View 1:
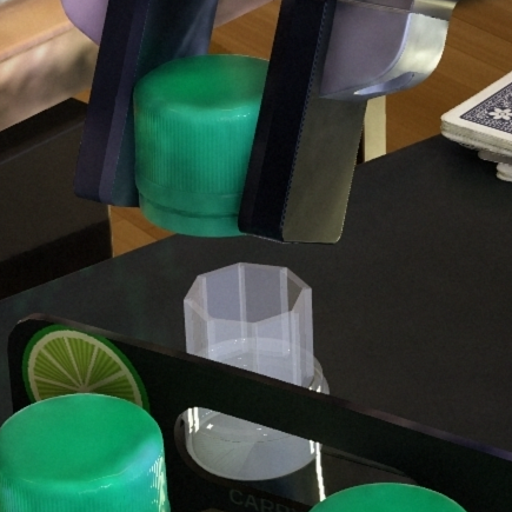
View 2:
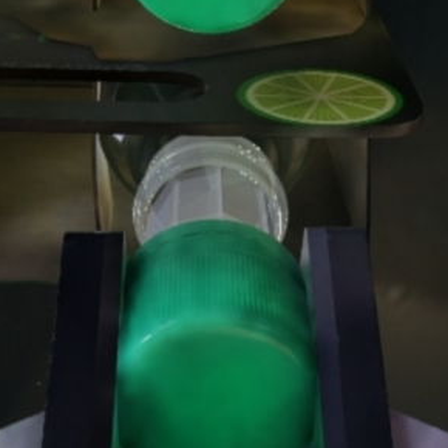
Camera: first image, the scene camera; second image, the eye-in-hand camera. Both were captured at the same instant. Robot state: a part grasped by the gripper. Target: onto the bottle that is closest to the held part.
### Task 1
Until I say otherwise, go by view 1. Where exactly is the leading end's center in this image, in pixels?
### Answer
(219, 203)

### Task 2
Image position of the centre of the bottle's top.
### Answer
(247, 294)

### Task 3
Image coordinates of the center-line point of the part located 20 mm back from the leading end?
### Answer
(215, 85)

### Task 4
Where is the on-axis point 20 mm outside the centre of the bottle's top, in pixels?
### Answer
(243, 187)

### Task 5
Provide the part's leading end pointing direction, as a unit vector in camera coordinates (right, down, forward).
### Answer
[0.04, 0.90, 0.43]

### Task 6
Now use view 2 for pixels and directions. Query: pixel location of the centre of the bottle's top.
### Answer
(211, 274)

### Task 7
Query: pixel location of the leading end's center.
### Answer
(211, 302)

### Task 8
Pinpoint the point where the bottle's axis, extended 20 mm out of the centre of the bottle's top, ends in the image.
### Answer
(212, 349)

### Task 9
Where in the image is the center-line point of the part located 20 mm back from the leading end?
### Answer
(217, 404)

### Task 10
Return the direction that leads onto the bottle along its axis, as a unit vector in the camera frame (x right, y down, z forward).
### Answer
[-0.01, -0.33, 0.94]

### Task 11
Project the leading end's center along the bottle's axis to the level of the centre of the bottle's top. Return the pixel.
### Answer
(210, 228)

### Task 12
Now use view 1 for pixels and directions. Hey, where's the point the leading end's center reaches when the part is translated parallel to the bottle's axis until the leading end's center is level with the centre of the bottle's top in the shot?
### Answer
(225, 316)

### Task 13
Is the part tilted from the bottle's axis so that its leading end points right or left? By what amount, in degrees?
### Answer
left, 1°

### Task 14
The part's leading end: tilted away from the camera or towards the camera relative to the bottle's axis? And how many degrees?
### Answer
towards, 4°

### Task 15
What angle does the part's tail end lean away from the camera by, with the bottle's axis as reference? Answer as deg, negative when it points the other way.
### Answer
+4

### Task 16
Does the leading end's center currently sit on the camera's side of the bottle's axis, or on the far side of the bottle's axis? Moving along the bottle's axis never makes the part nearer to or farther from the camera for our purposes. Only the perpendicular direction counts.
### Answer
camera's side

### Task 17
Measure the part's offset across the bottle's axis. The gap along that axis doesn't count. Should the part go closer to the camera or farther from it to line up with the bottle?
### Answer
Farther
